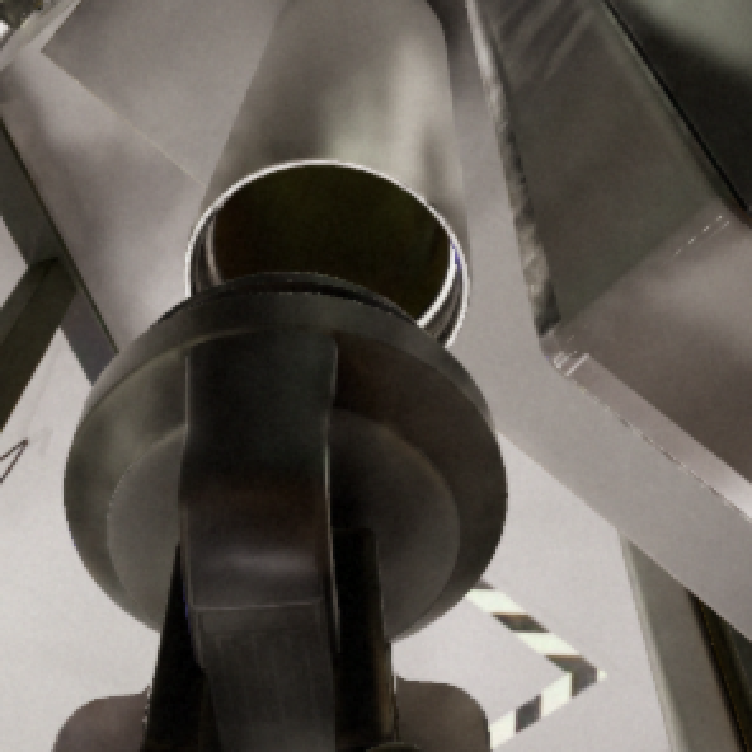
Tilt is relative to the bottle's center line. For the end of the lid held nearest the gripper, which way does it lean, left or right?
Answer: right
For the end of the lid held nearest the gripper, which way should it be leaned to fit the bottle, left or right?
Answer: left
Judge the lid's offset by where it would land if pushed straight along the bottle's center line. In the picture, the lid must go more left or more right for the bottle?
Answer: More right
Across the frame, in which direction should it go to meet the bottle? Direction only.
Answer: right
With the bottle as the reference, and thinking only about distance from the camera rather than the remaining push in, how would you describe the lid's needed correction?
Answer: Further from the camera
